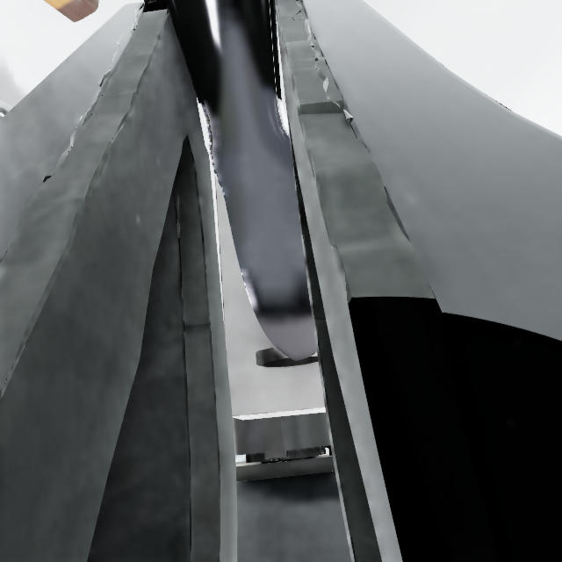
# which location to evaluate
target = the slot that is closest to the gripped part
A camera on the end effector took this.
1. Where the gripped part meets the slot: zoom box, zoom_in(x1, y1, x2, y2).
zoom_in(200, 260, 360, 420)
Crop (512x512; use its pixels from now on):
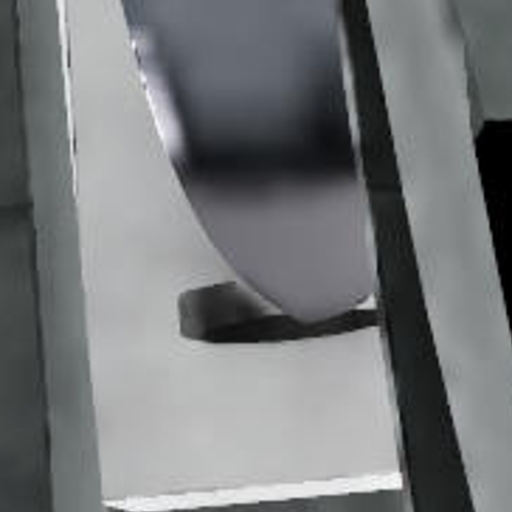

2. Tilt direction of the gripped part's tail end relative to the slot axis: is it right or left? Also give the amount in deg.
Left, 0.7°

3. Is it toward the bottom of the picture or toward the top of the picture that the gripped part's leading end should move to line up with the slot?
Up

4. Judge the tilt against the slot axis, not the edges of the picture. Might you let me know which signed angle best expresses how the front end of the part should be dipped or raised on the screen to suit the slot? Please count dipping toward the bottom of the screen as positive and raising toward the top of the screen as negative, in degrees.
-7.7°
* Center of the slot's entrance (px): (291, 305)
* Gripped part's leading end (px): (318, 317)
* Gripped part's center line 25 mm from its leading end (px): (306, 235)
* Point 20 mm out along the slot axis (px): (282, 272)
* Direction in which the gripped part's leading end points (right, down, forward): [0.07, 0.39, 0.92]

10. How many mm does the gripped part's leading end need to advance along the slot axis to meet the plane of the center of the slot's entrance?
Hard to tell when looking along the axis: probably 0 to 6 mm. A look from the side would help.
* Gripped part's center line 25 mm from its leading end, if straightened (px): (310, 276)
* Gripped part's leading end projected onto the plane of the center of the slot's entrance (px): (318, 318)
